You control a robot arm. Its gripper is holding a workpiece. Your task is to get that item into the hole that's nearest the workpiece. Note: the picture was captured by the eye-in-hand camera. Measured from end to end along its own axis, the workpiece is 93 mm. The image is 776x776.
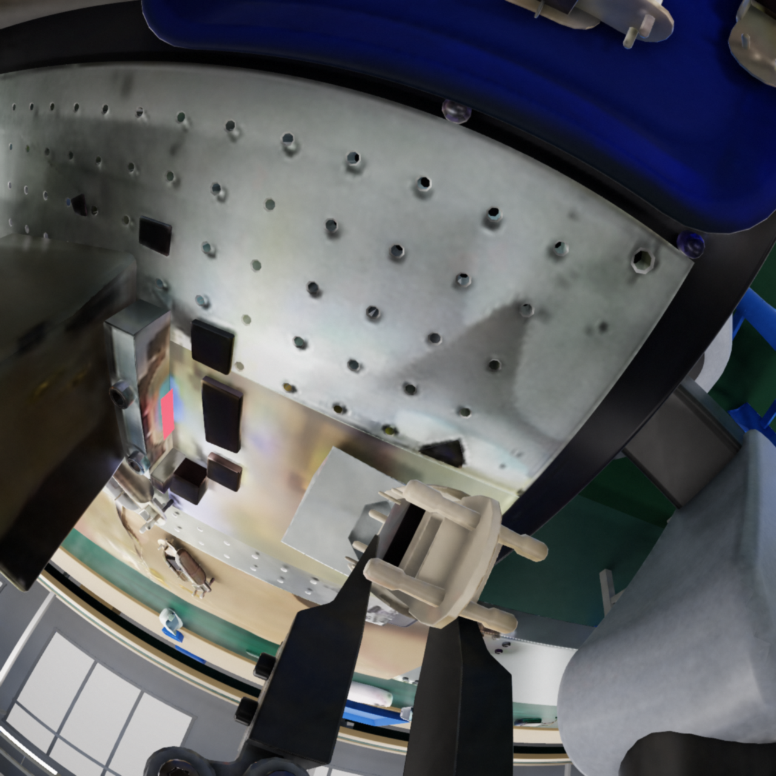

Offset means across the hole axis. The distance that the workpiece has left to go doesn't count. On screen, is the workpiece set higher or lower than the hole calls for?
lower
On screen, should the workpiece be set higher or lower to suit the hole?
higher
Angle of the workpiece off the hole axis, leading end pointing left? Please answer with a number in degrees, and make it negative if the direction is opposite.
0
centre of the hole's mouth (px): (376, 531)
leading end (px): (378, 536)
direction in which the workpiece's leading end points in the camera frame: [-0.21, 0.31, 0.93]
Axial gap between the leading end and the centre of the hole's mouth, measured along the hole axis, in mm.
Hard to tell from nearly end-on: about 0 to 9 mm. A side view would settle it.
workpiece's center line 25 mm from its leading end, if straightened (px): (392, 540)
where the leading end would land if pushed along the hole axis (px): (375, 535)
